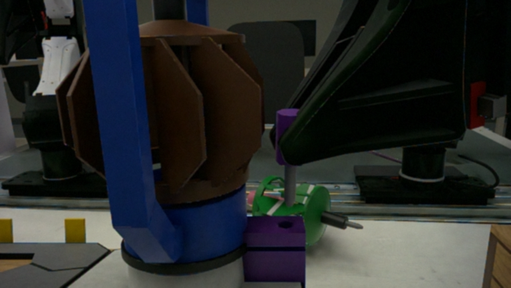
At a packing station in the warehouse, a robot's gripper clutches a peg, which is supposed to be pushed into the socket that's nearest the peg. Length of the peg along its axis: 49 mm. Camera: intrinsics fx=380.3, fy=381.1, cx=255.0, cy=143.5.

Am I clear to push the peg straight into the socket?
No. Tilt the peg's back end 3 degrees away from the camera, pivoting on its leading end. Move the peg 0.22 cm left and 0.16 cm away from the camera. Then guide it straight in.
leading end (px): (289, 205)
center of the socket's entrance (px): (285, 224)
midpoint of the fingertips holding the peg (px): (277, 130)
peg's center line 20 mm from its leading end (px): (290, 169)
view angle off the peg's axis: 63 degrees
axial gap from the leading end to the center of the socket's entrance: 1.11 cm
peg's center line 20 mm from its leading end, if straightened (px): (289, 168)
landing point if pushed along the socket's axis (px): (289, 225)
